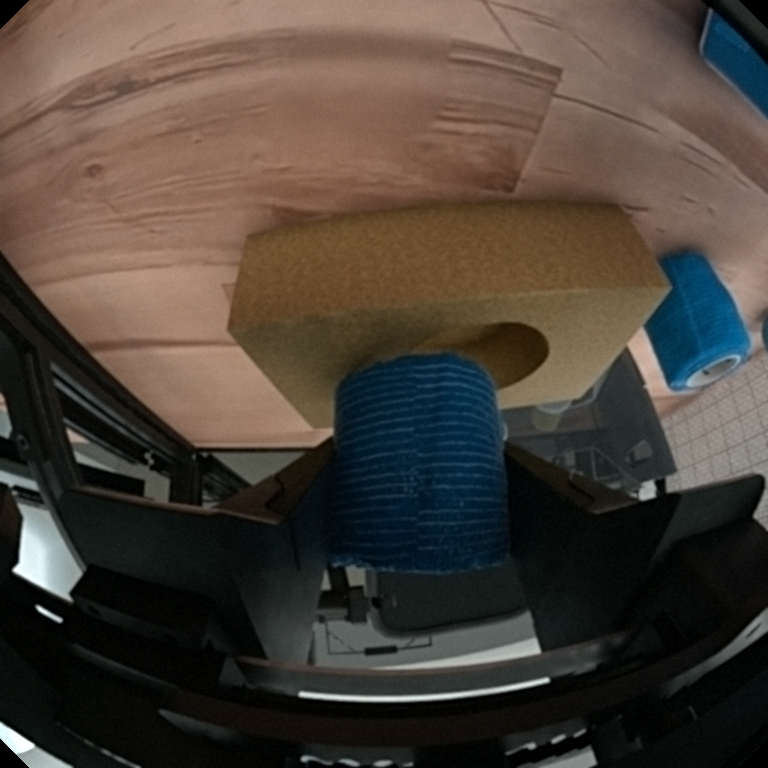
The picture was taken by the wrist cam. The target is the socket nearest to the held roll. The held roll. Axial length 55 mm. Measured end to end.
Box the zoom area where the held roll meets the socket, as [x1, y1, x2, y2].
[180, 170, 620, 610]
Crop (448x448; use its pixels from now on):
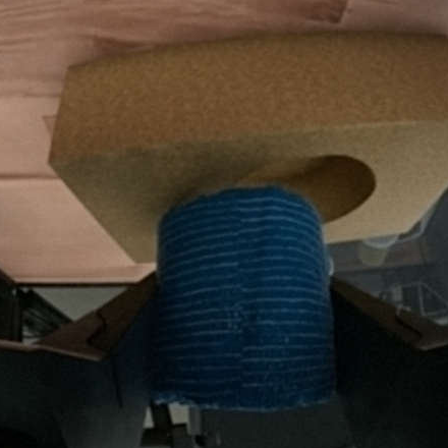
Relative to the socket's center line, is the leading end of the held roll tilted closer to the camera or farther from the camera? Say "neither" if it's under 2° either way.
neither
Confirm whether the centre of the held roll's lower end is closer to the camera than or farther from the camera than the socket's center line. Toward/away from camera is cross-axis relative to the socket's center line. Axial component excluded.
Closer
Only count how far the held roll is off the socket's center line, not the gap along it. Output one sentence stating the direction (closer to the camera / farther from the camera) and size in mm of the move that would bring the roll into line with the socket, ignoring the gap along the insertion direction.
Move it 5.5 mm farther from the camera.
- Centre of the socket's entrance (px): [300, 200]
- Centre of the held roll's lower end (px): [238, 220]
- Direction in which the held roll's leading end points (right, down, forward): [0.00, -0.90, 0.44]
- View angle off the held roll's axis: 64.6°
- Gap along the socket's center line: 6.0 mm
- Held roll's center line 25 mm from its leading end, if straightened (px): [247, 300]
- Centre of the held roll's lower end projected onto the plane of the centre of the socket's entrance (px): [236, 203]
